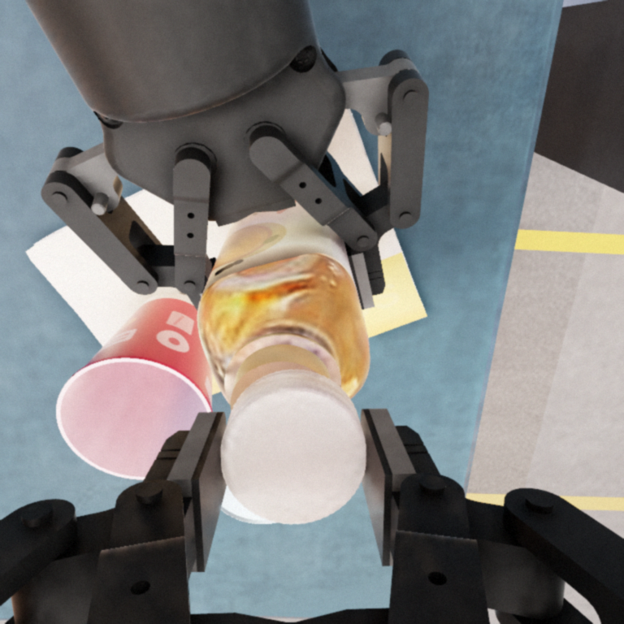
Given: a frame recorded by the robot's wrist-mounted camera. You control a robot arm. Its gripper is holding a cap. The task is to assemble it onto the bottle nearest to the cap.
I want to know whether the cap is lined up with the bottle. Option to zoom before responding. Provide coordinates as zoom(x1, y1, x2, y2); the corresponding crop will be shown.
zoom(180, 340, 380, 540)
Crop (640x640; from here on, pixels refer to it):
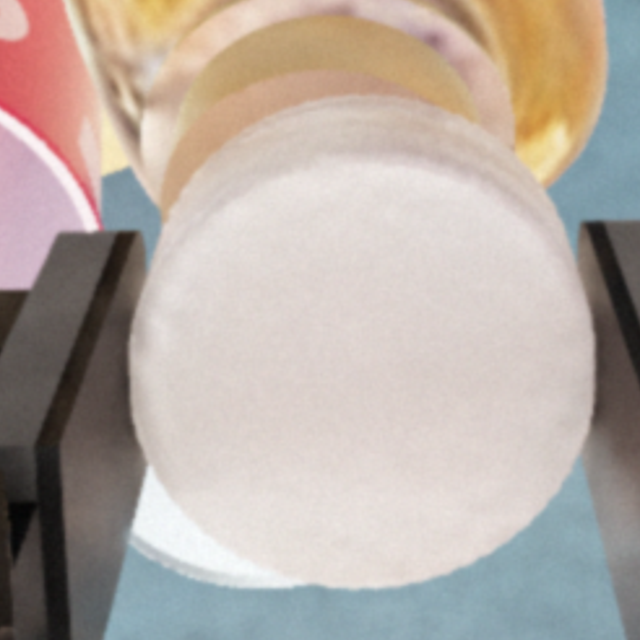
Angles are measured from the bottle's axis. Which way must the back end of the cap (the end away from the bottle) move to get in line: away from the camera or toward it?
Away from the camera
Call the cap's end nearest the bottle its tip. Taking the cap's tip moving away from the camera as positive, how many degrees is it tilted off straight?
16°
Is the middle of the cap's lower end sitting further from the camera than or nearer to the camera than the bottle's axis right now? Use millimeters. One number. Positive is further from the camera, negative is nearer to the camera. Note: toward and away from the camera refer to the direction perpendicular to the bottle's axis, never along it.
1.5
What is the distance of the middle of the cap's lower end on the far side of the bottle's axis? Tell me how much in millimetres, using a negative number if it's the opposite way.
1.5
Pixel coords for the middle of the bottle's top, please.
[326, 211]
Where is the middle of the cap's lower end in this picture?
[364, 295]
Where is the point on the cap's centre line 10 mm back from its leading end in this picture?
[363, 345]
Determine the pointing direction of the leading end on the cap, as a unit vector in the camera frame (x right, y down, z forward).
[-0.03, -0.20, 0.98]
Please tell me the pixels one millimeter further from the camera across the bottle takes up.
8.3
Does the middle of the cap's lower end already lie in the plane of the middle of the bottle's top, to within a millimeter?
no
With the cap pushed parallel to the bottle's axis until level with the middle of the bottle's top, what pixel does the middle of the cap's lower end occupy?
[366, 225]
